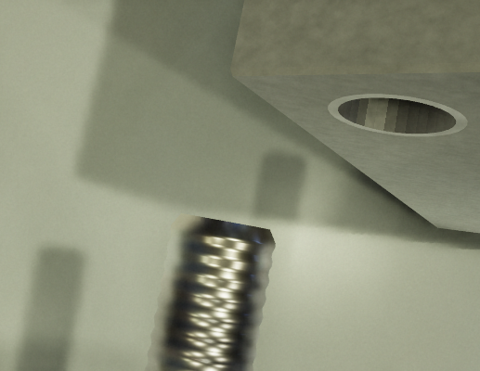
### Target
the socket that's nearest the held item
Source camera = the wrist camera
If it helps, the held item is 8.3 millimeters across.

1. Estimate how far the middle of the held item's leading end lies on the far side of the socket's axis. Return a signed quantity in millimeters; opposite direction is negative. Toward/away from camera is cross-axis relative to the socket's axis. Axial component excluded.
-5.8
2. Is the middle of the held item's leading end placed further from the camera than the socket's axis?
no
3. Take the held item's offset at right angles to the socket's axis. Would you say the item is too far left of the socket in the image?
Yes
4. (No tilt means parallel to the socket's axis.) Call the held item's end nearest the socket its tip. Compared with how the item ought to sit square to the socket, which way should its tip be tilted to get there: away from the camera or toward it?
Away from the camera
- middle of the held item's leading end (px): x=225, y=221
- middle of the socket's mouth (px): x=395, y=117
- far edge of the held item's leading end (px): x=231, y=222
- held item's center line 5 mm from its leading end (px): x=214, y=284
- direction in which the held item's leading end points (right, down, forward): [0.18, -0.98, 0.06]
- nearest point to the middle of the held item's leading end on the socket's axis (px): x=372, y=255
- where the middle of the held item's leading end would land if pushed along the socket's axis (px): x=254, y=74
